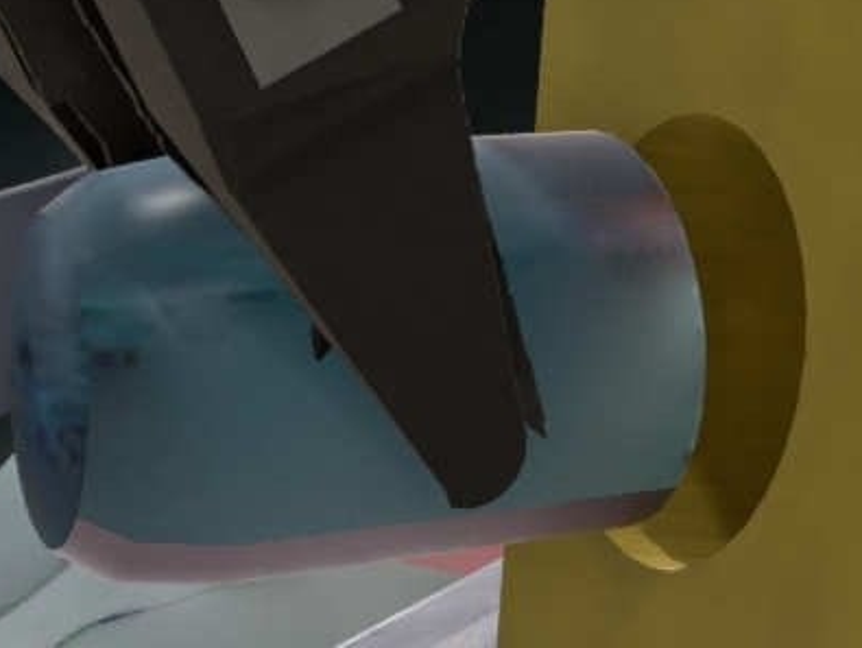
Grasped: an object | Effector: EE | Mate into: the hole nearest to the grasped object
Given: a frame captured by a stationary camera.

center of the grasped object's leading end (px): (609, 324)
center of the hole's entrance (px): (673, 334)
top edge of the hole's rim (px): (693, 112)
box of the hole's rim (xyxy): [561, 112, 805, 568]
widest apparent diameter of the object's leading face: 395 px
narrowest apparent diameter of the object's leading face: 181 px
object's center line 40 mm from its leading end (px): (108, 373)
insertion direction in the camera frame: [0.88, 0.20, 0.44]
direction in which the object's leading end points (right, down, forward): [0.90, 0.02, 0.43]
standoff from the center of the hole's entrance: 6 mm
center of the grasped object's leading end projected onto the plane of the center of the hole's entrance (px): (672, 331)
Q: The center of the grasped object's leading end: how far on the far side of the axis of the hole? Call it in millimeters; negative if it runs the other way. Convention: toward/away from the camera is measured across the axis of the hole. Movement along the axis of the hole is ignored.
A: 0
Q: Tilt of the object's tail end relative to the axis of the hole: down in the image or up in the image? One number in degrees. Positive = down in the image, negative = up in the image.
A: 10
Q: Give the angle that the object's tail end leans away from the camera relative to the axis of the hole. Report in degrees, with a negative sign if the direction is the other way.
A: 3
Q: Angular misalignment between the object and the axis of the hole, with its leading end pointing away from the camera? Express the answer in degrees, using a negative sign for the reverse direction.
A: -3
